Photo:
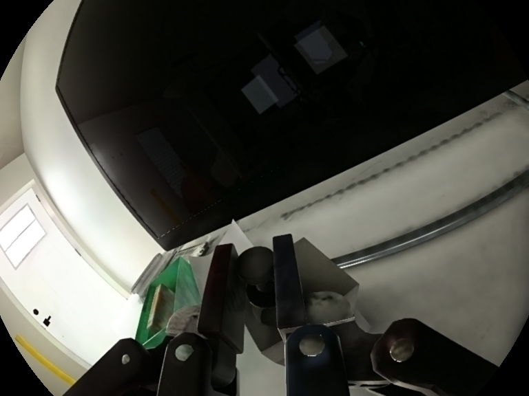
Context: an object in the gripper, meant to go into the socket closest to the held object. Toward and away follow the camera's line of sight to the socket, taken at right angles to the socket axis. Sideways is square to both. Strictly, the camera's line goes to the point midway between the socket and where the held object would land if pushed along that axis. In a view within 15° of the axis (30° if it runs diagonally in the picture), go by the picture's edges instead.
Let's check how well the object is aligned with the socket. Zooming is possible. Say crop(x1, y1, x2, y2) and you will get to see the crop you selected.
crop(220, 240, 340, 360)
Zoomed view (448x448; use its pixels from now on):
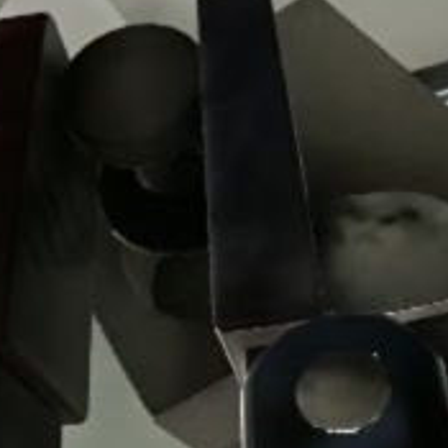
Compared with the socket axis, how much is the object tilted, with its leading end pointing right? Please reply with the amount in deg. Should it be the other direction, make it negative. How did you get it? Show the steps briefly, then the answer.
Leading end at (181, 187)
20 mm back along its center line: (134, 89)
If it were straight, that would be at (132, 91)
The difference has a component of 2.6 px right
At about 9.77 px/mm, that's 2.6 / 9.77 = 0.3 mm
Its back end leans asin(0.3 / 20) = 1° that way, so its leading end points left
=> -1
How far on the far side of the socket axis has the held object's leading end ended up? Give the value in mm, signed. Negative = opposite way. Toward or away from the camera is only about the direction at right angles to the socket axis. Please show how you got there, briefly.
Leading end at (181, 187), socket at (207, 237)
Gap along the axis ≈ 2.7 mm
Pushed straight in, it lands at (186, 197)
Its miss has a component of 45.2 px to the far side
Scale that way ≈ 6.87 px/mm
Offset = 45.2 / 6.87 = 6.6 mm
=> 6.6
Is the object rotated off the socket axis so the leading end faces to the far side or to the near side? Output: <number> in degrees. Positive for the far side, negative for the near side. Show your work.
Leading end at (181, 187)
20 mm back along its center line: (134, 89)
If it were straight, that would be at (132, 91)
The difference has a component of 0.7 px to the far side
At about 7.24 px/mm, that's 0.7 / 7.24 = 0.1 mm
Its back end leans asin(0.1 / 20) = 0° that way
=> 0
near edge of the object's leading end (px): (214, 249)
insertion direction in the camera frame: [0.26, 0.81, 0.52]
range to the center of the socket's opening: 9.2 cm
